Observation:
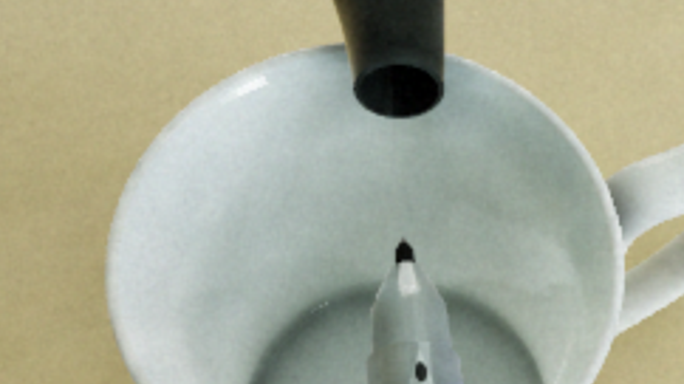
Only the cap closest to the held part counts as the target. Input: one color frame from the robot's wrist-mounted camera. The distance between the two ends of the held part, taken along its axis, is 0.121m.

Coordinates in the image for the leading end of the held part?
(403, 236)
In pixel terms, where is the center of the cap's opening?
(399, 91)
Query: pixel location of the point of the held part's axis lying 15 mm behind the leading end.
(409, 314)
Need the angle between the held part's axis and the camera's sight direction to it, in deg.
55
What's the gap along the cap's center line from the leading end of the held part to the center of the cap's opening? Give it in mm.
30.5 mm
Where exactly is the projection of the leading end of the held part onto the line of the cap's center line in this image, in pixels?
(402, 244)
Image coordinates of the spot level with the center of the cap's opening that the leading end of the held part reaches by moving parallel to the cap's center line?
(400, 81)
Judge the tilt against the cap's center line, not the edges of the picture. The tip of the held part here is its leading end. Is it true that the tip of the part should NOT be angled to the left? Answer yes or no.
yes
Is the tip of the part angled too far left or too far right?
Too far left
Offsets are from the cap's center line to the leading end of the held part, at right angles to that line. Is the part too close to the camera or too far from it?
Too close
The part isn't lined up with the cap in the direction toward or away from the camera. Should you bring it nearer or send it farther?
Farther
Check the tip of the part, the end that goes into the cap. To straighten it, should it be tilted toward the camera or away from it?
Toward the camera
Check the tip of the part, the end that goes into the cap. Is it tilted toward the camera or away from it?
Away from it
